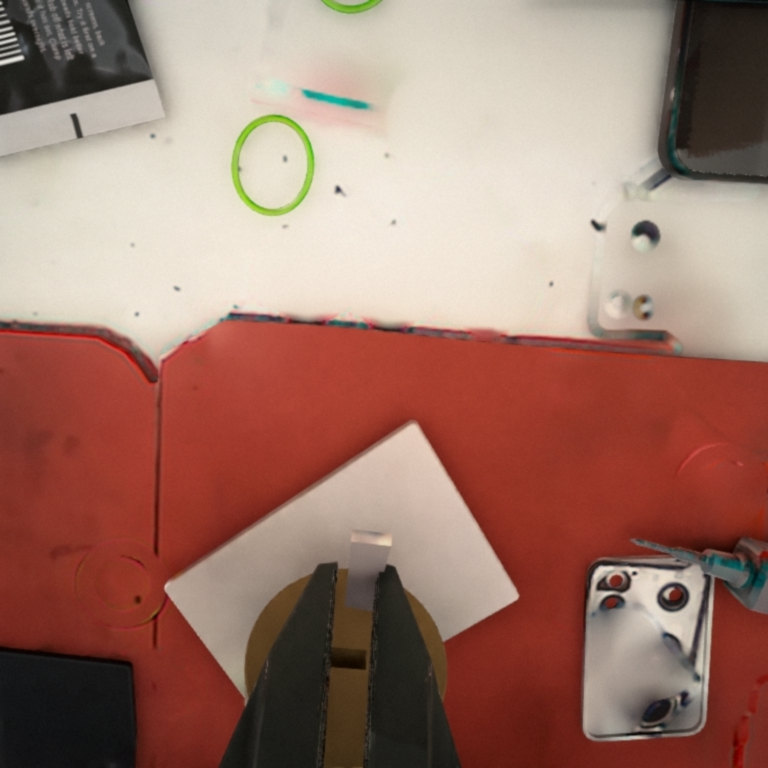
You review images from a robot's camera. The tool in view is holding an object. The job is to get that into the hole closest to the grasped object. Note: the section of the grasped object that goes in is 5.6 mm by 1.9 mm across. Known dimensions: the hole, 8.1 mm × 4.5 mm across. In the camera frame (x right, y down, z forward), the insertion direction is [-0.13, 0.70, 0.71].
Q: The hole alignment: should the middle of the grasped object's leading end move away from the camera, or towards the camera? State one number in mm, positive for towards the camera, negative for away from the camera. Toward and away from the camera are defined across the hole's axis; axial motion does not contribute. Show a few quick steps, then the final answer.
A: Leading end at [360, 605], hole at [347, 658]
Gap along the axis ≈ 32.4 mm
Pushed straight in, it lands at [344, 676]
Its miss has a component of 18.8 px towards the camera
Scale that way ≈ 4.59 px/mm
Offset = 18.8 / 4.59 = 4.1 mm
Answer: -4.1
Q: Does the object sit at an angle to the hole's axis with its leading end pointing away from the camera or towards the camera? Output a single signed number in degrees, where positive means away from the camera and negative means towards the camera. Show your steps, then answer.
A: Leading end at [360, 605]
30 mm back along its center line: [374, 540]
If it were straight, that would be at [382, 512]
The difference has a component of 27.9 px towards the camera
At about 5.68 px/mm, that's 27.9 / 5.68 = 4.9 mm
Its back end leans asin(4.9 / 30) = 9° that way, so its leading end points away from the camera
Answer: 9
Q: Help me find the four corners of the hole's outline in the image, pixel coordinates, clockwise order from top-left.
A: [330, 646], [366, 650], [365, 670], [328, 666]
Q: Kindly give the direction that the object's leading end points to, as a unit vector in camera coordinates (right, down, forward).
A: [-0.09, 0.58, 0.81]
